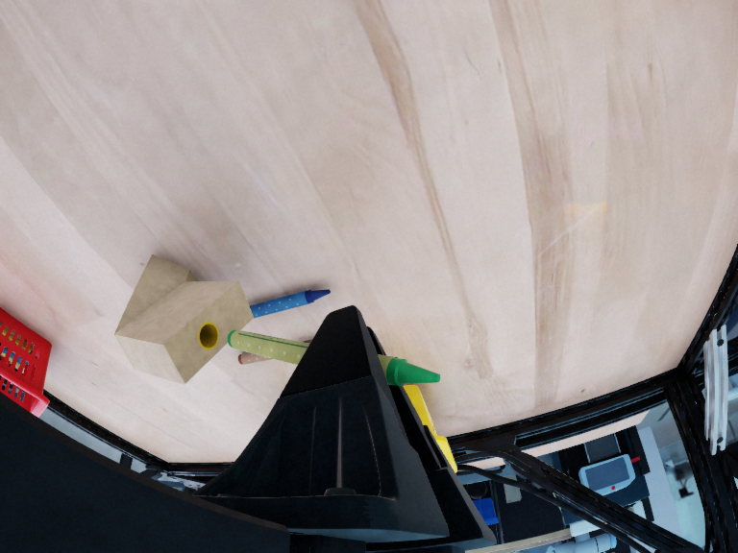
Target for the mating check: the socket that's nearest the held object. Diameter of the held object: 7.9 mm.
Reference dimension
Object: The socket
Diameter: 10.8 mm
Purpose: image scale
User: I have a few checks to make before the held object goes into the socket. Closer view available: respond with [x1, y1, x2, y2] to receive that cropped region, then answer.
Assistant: [180, 250, 330, 400]
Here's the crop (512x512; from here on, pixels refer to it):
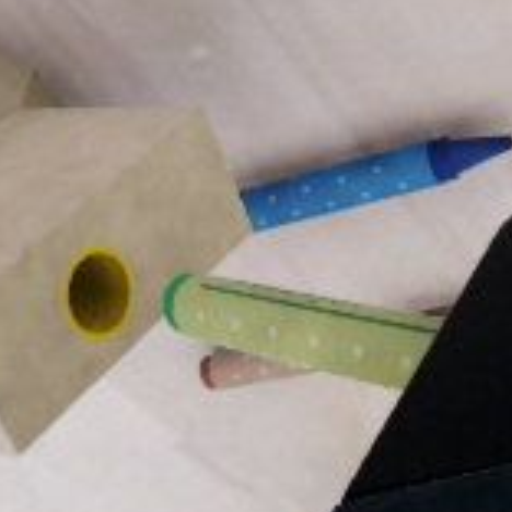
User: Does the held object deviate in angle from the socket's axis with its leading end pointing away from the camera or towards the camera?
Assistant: Away
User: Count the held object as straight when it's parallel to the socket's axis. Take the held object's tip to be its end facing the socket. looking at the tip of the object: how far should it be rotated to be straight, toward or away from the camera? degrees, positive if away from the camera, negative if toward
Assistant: -11°
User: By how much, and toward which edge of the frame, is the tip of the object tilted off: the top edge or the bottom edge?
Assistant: 4° toward the top edge
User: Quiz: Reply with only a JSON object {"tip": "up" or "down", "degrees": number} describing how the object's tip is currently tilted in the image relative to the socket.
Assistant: {"tip": "up", "degrees": 4}
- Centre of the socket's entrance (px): (99, 293)
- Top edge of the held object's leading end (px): (191, 272)
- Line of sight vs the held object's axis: 34 deg
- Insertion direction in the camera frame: [-0.91, 0.02, 0.42]
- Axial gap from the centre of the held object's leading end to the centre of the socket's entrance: 16.5 mm
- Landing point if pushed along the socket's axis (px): (99, 292)
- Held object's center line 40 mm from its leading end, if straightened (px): (459, 331)
